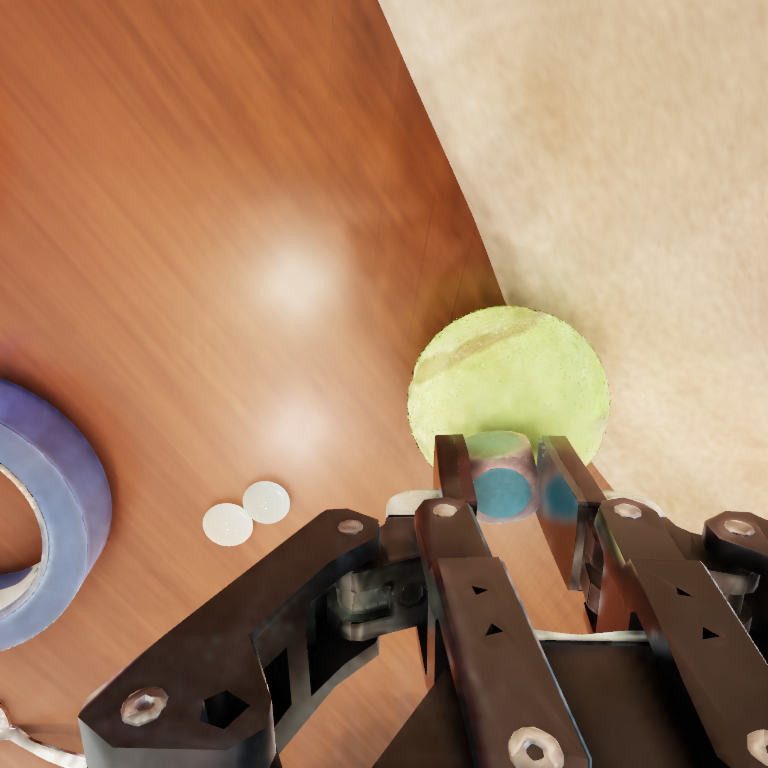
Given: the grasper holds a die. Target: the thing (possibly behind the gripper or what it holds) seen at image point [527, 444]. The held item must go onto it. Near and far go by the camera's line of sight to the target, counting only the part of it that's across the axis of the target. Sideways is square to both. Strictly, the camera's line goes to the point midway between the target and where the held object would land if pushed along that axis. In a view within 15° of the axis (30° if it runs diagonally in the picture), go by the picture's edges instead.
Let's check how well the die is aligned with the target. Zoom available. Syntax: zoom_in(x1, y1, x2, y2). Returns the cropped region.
zoom_in(400, 340, 580, 520)
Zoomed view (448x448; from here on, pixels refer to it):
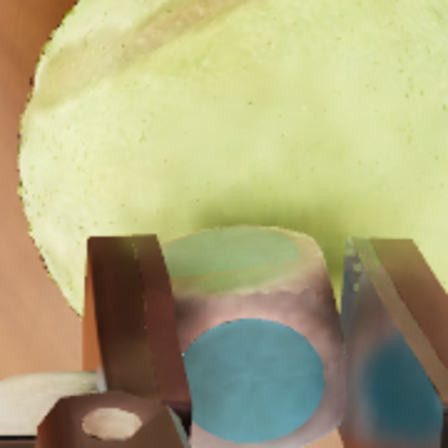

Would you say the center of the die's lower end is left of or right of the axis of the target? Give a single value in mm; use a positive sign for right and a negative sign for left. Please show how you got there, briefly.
Leading end at [228, 299], target at [316, 259]
Gap along the axis ≈ 1.2 mm
Pushed straight on, it lands at [226, 294]
Its miss has a component of 96.3 px left
Scale that way ≈ 8.87 px/mm
Offset = 96.3 / 8.87 = 10.9 mm
=> -10.9

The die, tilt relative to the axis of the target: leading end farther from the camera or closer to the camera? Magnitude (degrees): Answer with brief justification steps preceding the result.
Leading end at [228, 299]
10 mm back along its center line: [241, 333]
If it were straight, that would be at [243, 342]
The difference has a component of 9.1 px closer to the camera
At about 8.15 px/mm, that's 9.1 / 8.15 = 1.1 mm
Its rear end leans asin(1.1 / 10) = 6° that way, so its leading end points farther from the camera
=> 6° farther

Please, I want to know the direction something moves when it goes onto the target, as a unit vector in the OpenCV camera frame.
[-0.01, -0.36, 0.93]

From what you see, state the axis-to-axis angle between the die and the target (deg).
6

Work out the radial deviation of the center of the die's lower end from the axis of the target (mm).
10.9
